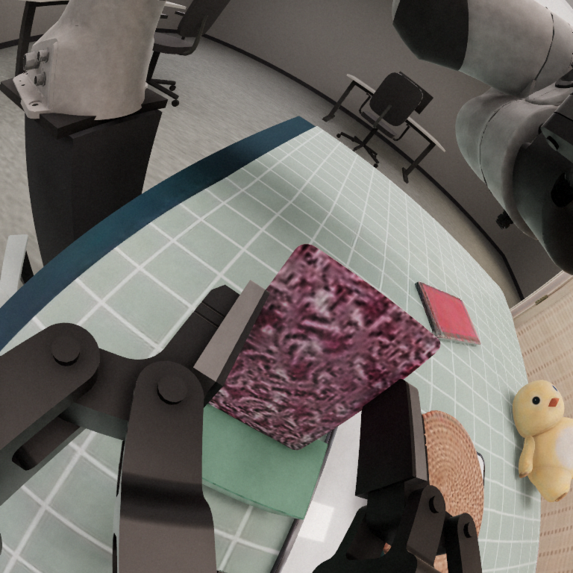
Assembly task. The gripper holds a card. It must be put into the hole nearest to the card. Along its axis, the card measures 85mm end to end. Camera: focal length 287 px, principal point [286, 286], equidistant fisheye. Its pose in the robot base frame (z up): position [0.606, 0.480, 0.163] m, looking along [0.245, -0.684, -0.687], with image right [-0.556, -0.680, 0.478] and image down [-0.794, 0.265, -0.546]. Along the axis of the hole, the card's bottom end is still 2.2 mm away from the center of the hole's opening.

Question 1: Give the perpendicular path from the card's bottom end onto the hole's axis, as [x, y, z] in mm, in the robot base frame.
[4.4, -0.4, 0.0]
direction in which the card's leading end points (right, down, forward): [-0.54, 0.70, 0.47]
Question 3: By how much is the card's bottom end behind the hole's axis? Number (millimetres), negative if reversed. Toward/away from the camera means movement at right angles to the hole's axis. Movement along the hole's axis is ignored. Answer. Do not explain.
0.3
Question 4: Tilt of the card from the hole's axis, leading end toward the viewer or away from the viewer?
toward
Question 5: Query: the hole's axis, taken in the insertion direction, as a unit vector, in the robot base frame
[0.00, 0.00, -1.00]
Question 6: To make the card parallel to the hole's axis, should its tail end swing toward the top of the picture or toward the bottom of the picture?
down
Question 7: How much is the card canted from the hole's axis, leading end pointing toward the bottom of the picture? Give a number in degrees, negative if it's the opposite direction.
10
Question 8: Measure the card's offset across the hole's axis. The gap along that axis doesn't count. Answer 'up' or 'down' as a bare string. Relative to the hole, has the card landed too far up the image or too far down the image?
down
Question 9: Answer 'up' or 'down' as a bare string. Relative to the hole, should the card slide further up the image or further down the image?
up
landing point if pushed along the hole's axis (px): [244, 425]
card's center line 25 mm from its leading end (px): [274, 400]
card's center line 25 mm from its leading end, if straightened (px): [269, 415]
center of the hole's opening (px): [239, 417]
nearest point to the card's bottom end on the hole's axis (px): [241, 416]
